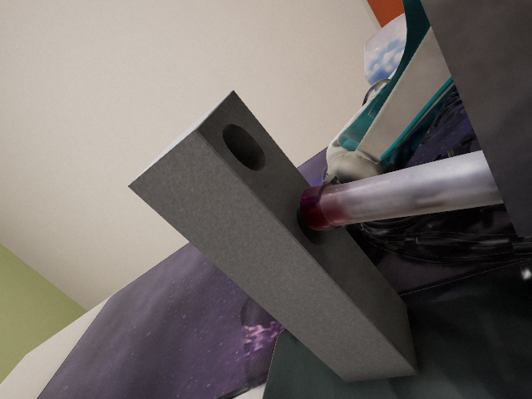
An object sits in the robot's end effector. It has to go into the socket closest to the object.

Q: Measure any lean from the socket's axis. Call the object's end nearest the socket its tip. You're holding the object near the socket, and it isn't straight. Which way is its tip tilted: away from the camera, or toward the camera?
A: away
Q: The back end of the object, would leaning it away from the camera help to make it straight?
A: Yes
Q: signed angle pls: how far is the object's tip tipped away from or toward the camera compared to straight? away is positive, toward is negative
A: +8.4°
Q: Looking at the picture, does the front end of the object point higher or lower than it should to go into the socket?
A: higher
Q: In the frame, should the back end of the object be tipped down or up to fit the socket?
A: up
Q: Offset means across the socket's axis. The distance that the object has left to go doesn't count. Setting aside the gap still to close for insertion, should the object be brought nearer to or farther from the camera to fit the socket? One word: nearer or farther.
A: farther
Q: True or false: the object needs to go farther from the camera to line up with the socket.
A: True
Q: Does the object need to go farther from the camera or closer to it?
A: Farther from the camera, by 2.9 mm.
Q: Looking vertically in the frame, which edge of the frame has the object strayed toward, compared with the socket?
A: The top edge
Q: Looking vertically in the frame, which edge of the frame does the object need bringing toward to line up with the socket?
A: The bottom edge
